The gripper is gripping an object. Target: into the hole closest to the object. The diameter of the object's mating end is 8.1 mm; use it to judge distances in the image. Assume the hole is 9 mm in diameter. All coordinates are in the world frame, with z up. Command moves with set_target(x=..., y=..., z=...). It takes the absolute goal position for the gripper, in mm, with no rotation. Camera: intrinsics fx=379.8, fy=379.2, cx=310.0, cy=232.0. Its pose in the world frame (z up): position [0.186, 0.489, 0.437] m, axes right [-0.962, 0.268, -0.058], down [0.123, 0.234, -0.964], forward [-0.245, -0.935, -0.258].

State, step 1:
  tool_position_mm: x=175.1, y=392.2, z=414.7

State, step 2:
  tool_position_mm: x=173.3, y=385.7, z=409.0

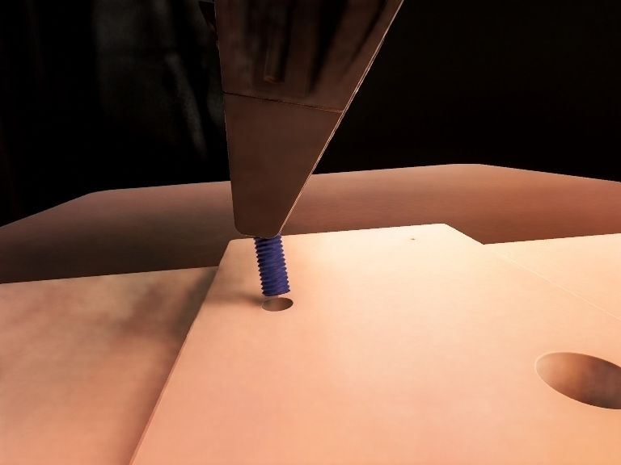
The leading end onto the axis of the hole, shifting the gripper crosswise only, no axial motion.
set_target(x=173.3, y=385.5, z=409.0)
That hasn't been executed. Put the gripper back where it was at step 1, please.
set_target(x=175.1, y=392.2, z=414.7)
